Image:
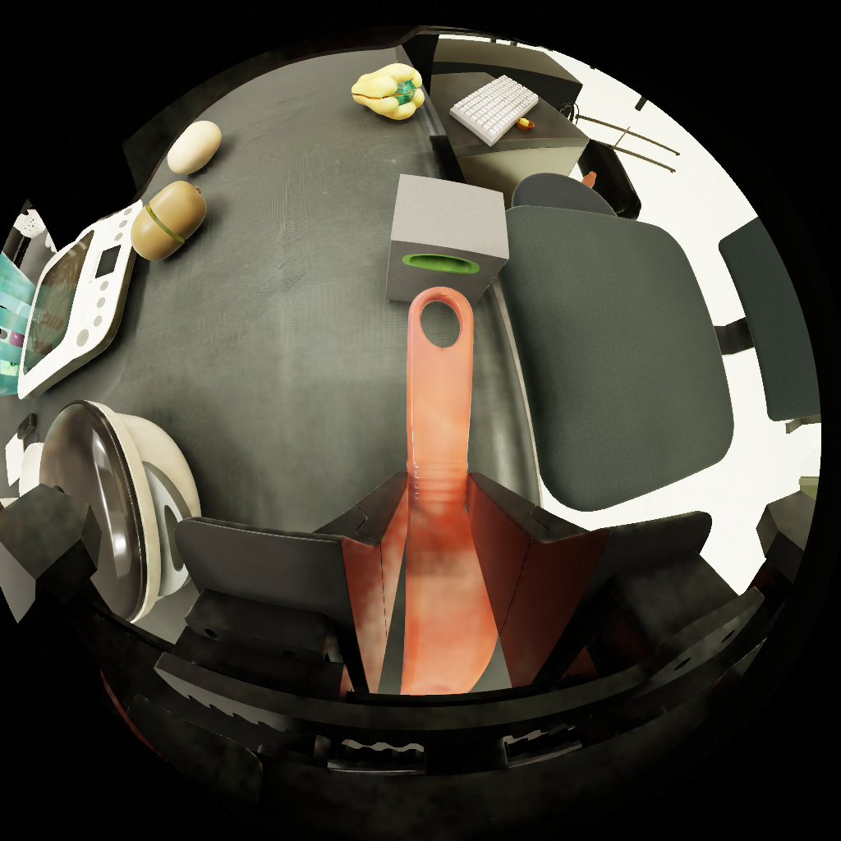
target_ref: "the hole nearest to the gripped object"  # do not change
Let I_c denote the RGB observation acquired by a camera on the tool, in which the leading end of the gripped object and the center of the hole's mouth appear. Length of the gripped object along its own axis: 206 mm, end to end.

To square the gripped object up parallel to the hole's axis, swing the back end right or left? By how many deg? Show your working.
Leading end at (441, 288)
50 mm back along its center line: (443, 421)
If it were straight, that would be at (434, 420)
The difference has a component of 8.2 px right
At about 2.89 px/mm, that's 8.2 / 2.89 = 2.8 mm
Its back end leans asin(2.8 / 50) = 3° that way, so its leading end points left
Answer: left, 3 degrees

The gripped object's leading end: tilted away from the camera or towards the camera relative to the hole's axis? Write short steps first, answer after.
If it were straight, the gripped object would be seen about 60° from end-on
It's seen about 65° from end-on
Its back end leans 65 - 60 = 5° away from the camera, so its leading end points towards the camera
Answer: towards

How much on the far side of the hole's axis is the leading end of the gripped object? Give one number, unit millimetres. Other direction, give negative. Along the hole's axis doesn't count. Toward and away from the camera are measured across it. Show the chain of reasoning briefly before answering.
Leading end at (441, 288), hole at (441, 263)
Gap along the axis ≈ 14.6 mm
Pushed straight in, it lands at (442, 258)
Its miss has a component of 5.2 px towards the camera
Scale that way ≈ 1.36 px/mm
Offset = 5.2 / 1.36 = 3.8 mm
Answer: -3.8

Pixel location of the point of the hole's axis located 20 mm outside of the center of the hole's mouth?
(439, 305)

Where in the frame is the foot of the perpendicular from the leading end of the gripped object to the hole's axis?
(440, 293)
